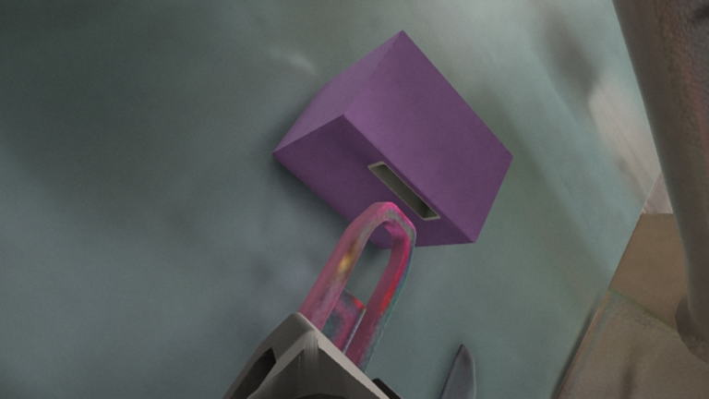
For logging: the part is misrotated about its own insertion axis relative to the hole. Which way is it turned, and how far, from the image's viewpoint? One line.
clockwise 10.4 degrees
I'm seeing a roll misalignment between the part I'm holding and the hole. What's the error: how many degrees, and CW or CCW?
10.4° CW
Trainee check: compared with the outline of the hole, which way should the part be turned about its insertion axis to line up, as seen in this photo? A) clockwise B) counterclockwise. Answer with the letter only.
B
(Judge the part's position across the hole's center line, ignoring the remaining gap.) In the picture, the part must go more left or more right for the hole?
More left
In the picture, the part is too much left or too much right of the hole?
Too much right
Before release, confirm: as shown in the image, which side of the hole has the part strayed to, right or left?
Right
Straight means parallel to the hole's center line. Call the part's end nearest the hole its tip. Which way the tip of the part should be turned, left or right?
It should be turned to the right.
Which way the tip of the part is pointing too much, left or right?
It points too much to the left.
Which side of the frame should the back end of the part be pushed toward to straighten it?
Left
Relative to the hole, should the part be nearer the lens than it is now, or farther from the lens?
Farther
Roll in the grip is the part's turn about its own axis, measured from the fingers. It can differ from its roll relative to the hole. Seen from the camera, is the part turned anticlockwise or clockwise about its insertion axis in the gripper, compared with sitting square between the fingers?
Clockwise
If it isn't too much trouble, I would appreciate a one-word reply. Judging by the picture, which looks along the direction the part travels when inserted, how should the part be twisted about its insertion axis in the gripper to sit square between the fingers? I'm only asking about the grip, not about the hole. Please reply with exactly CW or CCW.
CCW
